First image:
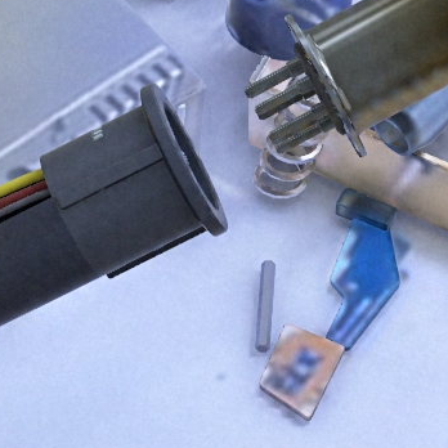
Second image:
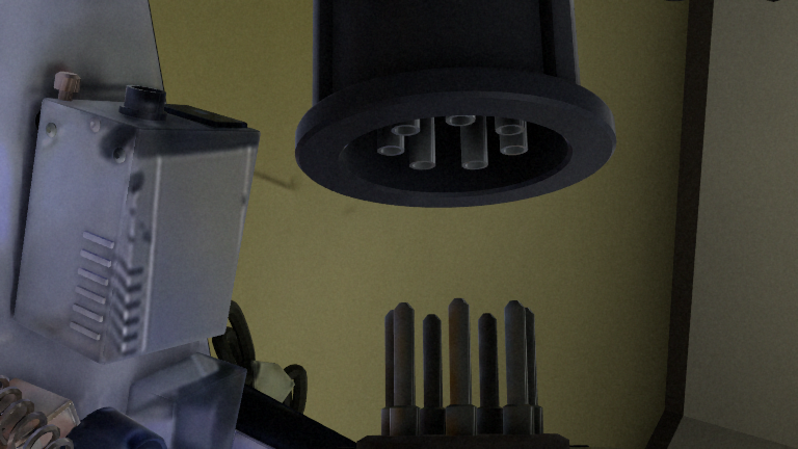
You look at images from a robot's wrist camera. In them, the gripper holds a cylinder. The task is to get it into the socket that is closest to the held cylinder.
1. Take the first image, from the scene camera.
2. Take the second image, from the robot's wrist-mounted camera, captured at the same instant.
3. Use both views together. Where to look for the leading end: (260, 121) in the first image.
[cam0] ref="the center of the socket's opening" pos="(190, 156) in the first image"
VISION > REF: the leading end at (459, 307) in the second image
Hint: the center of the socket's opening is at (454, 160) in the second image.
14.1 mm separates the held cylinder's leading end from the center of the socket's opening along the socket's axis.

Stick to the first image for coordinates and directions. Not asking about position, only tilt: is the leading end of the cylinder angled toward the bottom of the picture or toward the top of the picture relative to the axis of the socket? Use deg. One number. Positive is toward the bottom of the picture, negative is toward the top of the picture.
2
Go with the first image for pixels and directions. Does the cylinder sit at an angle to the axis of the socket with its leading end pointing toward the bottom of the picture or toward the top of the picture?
Down
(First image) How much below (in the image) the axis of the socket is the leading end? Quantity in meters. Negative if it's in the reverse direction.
0.0000
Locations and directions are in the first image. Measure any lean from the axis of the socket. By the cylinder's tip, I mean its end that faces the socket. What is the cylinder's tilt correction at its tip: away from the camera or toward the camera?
The tip needs 4° away from the camera.
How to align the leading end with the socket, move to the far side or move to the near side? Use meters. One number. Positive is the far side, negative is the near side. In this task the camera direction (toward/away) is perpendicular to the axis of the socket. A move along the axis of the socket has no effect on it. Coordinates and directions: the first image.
0.0000
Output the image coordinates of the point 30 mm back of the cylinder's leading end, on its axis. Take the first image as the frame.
(407, 41)
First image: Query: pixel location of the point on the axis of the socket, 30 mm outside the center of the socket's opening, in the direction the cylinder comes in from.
(340, 81)
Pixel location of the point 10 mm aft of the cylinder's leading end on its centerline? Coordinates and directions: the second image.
(461, 420)
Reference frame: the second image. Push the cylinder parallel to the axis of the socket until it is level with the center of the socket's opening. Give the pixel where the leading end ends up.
(454, 160)
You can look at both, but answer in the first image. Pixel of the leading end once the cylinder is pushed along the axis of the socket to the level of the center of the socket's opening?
(190, 156)
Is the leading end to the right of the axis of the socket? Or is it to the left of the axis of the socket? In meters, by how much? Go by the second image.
0.0000 m
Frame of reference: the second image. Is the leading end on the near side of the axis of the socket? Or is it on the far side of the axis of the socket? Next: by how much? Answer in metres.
0.0000 m
